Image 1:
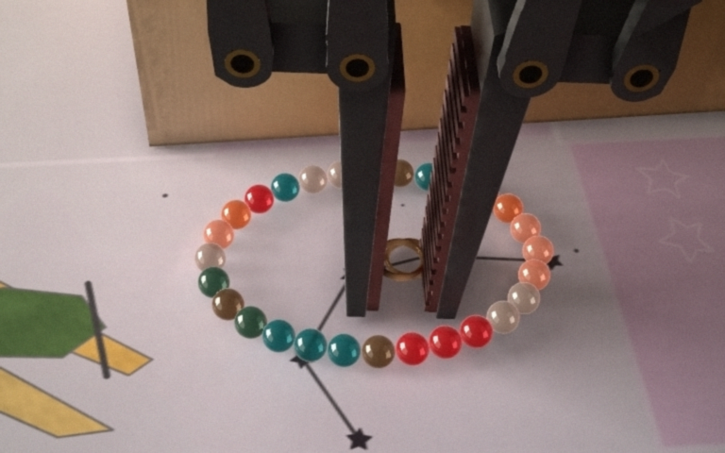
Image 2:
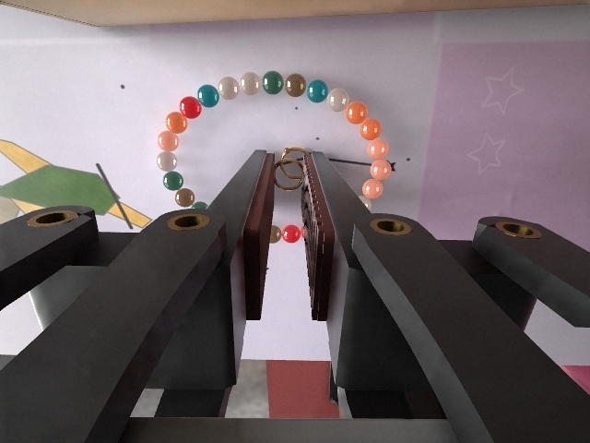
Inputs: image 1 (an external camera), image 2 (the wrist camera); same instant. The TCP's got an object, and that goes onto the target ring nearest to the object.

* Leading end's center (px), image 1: [400, 262]
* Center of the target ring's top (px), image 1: [408, 254]
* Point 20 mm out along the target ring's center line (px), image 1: [410, 200]
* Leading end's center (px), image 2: [289, 173]
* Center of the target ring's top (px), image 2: [295, 163]
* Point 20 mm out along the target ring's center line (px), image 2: [292, 177]
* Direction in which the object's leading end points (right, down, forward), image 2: [-0.02, -0.40, 0.92]
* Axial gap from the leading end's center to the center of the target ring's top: 2 mm
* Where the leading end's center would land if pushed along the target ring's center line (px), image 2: [289, 172]
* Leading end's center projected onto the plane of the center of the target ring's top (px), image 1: [400, 266]
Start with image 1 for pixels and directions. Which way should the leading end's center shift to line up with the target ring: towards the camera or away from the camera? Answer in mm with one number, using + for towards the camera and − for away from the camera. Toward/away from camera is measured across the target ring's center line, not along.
-4
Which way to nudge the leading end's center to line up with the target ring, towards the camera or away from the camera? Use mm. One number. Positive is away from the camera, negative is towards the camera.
4
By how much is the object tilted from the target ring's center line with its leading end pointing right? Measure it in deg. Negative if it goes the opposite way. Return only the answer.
-3.8
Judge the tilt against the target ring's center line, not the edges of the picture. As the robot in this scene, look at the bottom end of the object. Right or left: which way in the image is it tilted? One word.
left
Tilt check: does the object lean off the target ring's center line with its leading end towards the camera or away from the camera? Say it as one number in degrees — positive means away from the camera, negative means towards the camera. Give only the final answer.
0.3
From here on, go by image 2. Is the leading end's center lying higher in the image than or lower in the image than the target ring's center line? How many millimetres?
Lower, 4 mm
